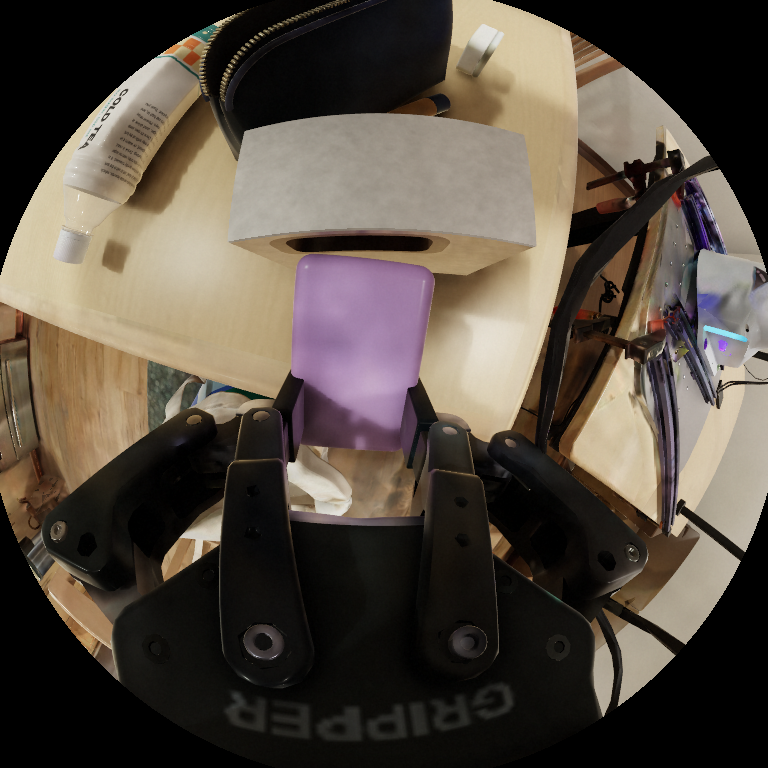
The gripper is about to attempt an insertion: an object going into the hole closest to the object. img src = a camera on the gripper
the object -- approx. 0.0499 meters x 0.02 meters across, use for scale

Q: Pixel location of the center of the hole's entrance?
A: [359, 243]

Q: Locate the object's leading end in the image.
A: [367, 258]

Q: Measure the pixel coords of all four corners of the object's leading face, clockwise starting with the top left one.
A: [301, 252], [433, 267], [423, 267], [309, 255]

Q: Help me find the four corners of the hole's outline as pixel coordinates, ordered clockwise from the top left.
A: [280, 240], [436, 238], [426, 252], [299, 253]

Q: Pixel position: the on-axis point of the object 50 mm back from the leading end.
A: [353, 384]

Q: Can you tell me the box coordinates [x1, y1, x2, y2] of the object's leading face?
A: [301, 252, 433, 267]

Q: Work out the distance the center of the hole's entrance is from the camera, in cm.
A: 10.5 cm

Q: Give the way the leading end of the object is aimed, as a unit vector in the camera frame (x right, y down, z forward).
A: [0.13, -0.92, -0.38]

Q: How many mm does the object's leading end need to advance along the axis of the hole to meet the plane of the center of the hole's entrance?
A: 5.8 mm

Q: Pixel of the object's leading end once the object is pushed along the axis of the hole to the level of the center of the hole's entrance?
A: [367, 243]

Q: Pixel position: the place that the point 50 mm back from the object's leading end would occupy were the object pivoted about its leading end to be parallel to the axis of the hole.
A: [365, 391]

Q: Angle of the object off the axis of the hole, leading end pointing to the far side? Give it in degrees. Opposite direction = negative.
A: -8

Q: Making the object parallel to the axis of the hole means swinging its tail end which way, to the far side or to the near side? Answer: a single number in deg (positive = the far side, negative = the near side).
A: -8

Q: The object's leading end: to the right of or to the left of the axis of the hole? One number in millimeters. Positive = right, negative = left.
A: 3.2

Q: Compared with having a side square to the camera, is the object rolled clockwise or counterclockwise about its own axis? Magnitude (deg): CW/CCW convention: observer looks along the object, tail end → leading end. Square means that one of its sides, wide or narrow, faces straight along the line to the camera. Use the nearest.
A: Clockwise, 1°

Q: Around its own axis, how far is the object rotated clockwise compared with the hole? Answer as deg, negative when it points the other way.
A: 6

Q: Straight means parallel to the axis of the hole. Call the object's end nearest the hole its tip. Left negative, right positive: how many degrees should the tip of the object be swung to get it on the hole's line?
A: -6°

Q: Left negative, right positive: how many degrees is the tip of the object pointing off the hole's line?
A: 6°
